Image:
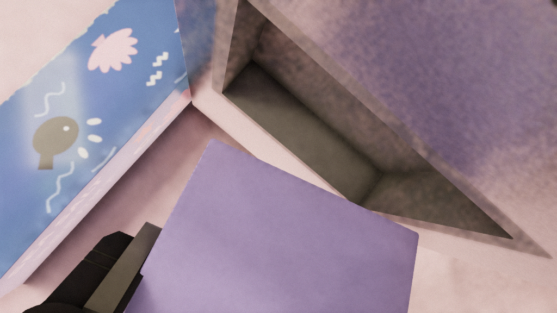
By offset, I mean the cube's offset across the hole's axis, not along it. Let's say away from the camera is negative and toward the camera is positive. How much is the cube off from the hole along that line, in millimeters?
-30.9 mm

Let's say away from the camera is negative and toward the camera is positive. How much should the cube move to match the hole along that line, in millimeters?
+30.9 mm

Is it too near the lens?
No

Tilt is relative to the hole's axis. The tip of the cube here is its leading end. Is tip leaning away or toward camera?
away

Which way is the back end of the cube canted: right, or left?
It's canted right.
